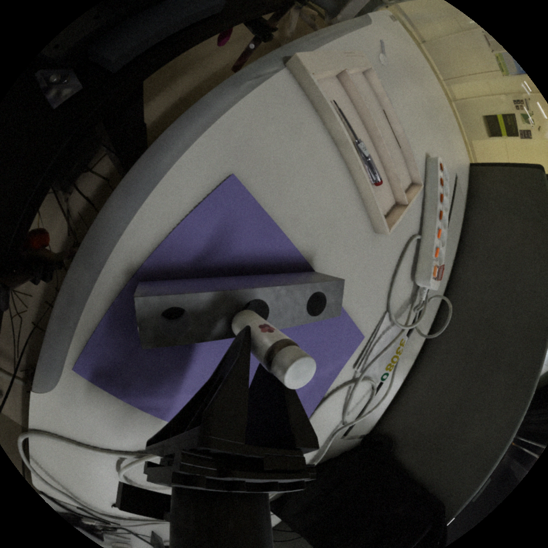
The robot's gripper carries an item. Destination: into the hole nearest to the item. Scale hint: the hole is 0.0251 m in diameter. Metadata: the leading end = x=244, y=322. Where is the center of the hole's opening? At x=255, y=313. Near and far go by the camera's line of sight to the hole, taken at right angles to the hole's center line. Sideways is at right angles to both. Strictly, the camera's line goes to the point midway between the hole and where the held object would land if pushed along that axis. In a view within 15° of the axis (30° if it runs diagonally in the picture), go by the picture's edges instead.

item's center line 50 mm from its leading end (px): x=275, y=351
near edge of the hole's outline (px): x=245, y=304
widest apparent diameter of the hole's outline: 31 px
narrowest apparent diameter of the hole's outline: 26 px
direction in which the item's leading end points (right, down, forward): [-0.49, -0.17, 0.86]
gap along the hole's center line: 0.7 mm
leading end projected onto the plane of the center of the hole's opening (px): x=244, y=322
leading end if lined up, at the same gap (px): x=256, y=313

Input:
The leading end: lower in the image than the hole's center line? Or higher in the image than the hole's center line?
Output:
lower

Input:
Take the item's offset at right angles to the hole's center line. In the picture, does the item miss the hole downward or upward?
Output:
It misses downward in the picture.

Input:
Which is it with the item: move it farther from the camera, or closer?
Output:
Move it farther from the camera, 2.5 mm.
